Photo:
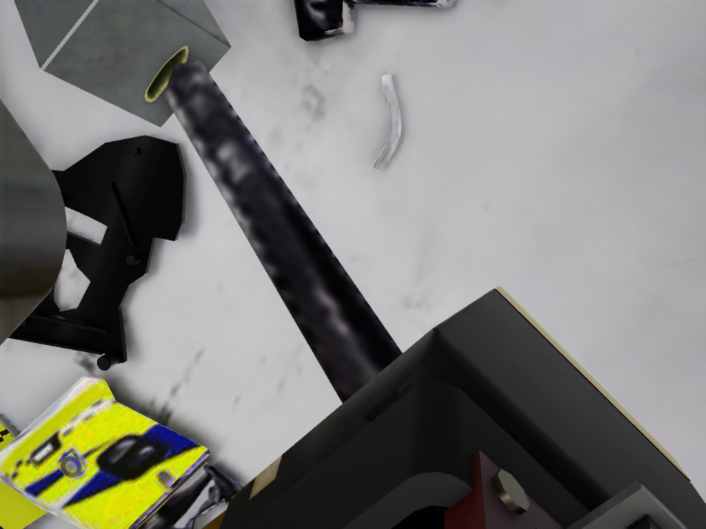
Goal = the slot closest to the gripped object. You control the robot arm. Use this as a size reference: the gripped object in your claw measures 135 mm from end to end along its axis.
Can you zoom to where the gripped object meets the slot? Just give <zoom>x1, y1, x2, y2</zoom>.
<zoom>10, 0, 320, 310</zoom>
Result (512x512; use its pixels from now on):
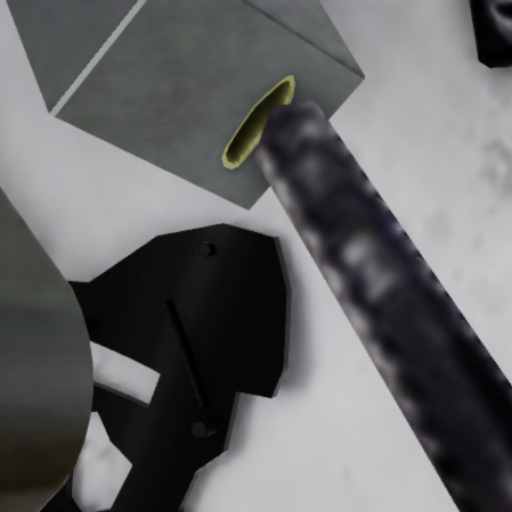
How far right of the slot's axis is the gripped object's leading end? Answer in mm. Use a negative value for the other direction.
1.9
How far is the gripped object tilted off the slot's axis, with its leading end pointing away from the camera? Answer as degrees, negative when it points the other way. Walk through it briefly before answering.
If it were straight, the gripped object would be seen about 40° from end-on
It's seen about 50° from end-on
Its back end leans 50 - 40 = 10° away from the camera, so its leading end points towards the camera
So: -10
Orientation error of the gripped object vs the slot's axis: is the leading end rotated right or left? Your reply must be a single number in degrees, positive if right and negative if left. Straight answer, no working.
-4
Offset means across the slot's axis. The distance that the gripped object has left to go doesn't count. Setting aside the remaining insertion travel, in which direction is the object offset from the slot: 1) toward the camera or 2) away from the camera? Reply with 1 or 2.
1
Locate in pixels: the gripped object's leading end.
x=270, y=112
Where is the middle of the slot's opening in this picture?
x=258, y=121
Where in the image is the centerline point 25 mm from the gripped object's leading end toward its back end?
x=363, y=256
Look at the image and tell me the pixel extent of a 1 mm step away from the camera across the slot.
6.3
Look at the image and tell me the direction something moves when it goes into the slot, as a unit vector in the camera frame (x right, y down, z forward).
[-0.43, -0.72, 0.55]
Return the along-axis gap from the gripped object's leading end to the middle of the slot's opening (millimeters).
3.9
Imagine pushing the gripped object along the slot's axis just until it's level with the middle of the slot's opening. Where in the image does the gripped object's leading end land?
x=260, y=93
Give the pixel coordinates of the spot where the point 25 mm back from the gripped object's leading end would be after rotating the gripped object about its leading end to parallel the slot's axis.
x=338, y=241
